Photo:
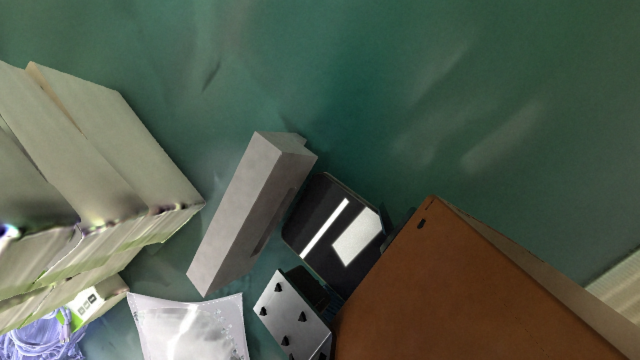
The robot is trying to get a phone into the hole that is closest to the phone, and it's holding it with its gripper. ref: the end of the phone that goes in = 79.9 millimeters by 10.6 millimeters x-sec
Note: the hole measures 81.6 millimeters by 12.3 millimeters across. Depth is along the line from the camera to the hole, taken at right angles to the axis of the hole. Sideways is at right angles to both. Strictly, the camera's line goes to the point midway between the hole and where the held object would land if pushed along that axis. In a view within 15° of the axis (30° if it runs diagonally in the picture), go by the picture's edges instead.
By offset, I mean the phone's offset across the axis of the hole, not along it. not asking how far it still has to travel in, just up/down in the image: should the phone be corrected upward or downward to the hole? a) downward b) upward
a
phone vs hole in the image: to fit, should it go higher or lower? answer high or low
low
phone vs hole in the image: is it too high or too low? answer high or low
high
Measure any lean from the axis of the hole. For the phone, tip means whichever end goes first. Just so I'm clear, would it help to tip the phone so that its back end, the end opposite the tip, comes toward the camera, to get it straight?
No
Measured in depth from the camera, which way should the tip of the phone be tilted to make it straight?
Toward the camera
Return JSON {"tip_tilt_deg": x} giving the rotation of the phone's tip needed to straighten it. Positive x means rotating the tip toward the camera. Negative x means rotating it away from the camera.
{"tip_tilt_deg": 3}
